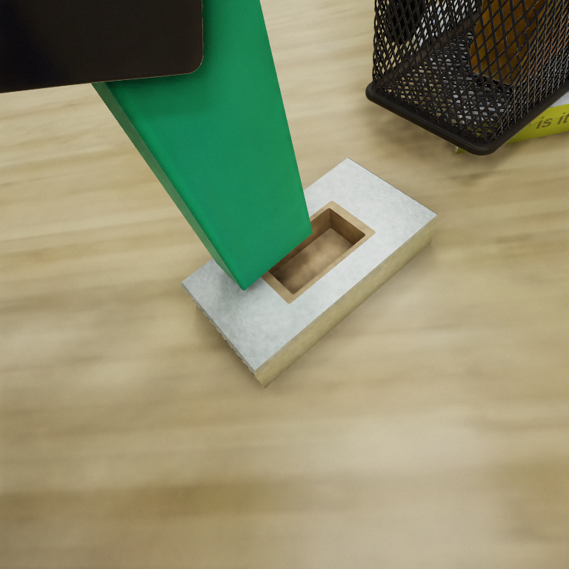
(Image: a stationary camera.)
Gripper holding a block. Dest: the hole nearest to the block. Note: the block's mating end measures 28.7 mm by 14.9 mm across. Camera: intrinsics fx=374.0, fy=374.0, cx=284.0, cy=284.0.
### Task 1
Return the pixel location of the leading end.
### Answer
[264, 248]
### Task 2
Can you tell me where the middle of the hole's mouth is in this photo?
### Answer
[312, 248]
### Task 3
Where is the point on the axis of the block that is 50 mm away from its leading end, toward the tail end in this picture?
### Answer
[204, 112]
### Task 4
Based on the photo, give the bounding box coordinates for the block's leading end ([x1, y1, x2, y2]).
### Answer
[216, 208, 313, 292]
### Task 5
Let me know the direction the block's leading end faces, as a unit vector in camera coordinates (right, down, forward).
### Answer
[0.19, 0.46, 0.87]
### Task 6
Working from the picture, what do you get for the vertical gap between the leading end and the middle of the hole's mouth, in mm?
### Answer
4 mm
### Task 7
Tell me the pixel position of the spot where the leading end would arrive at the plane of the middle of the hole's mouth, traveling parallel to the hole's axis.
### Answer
[266, 254]
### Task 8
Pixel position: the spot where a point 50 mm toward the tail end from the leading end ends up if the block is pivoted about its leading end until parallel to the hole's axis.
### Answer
[214, 104]
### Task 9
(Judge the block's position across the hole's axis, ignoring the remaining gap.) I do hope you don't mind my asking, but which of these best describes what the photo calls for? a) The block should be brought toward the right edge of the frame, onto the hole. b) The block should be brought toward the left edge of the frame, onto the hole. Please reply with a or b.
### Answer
a
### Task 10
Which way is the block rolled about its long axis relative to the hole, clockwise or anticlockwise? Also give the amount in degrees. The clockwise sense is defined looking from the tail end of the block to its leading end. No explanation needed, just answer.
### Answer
0°
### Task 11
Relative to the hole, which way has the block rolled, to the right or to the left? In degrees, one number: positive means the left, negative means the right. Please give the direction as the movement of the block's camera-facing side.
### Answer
0
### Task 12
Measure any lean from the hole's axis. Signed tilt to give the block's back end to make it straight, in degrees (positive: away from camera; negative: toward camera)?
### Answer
+2°
